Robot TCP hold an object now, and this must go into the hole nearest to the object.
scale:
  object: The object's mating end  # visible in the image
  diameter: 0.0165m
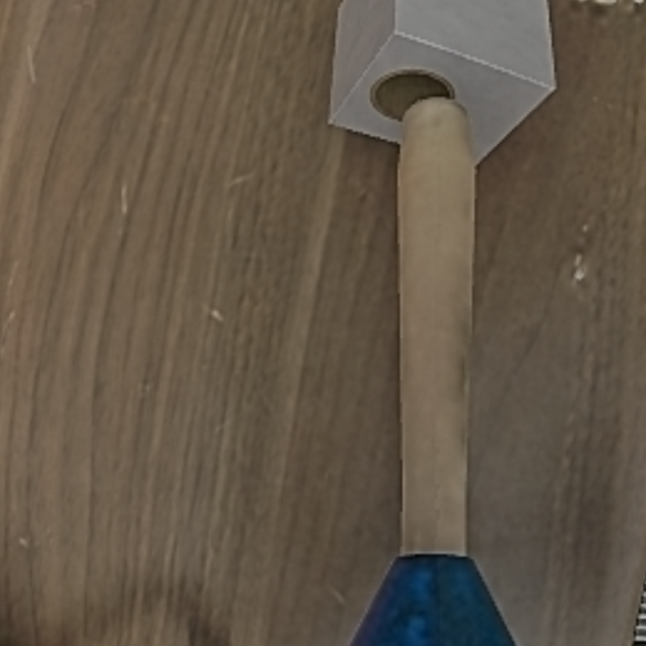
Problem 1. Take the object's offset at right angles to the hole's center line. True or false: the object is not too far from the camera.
True
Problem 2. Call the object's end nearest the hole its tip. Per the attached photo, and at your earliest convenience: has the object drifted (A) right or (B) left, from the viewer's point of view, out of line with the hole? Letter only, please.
A
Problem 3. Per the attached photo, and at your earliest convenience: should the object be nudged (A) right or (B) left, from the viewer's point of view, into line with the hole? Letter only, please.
B
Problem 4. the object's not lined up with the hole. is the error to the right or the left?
to the right
